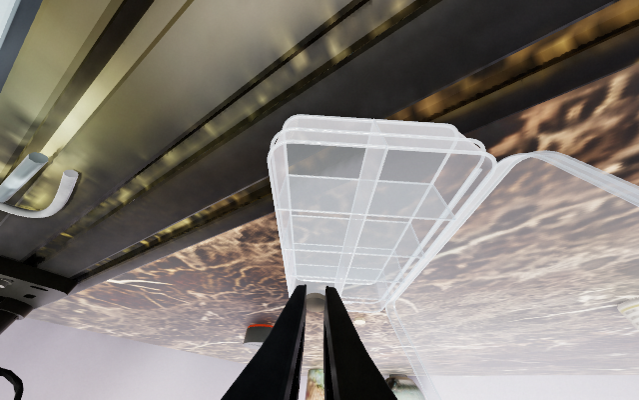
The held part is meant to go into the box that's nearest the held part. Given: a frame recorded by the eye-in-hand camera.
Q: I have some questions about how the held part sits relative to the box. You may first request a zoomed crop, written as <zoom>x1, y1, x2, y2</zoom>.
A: <zoom>270, 230, 390, 350</zoom>
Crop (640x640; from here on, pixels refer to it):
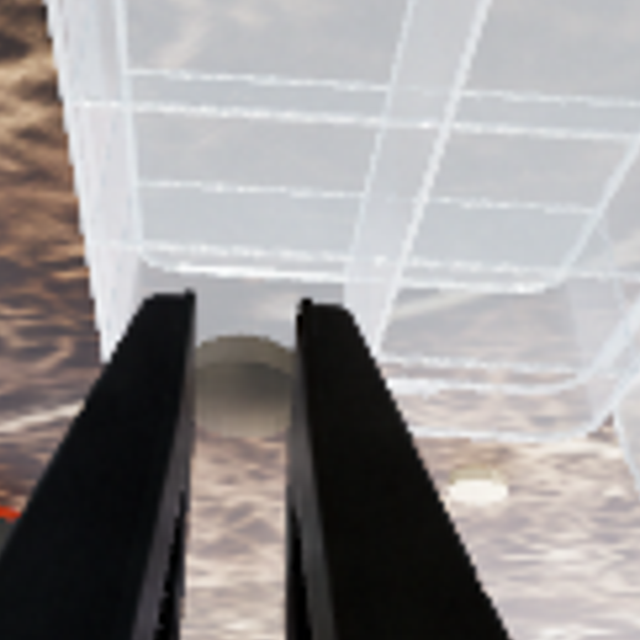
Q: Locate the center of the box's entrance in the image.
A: [250, 189]
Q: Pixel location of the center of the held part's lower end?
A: [245, 362]
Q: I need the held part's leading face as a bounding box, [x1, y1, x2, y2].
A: [182, 322, 307, 399]
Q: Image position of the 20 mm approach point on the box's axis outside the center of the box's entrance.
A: [237, 439]
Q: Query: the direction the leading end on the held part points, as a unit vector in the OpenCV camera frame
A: [0.05, -0.51, 0.86]
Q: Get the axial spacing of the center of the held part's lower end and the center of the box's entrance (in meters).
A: 0.0085 m
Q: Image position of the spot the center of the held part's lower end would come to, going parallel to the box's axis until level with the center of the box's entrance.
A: [249, 272]
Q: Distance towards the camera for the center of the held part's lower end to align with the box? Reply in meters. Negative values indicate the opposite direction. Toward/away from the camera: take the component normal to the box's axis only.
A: 0.0166
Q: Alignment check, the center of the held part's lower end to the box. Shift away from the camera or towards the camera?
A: towards
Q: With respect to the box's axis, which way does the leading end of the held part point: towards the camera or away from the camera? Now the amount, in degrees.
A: away, 12°
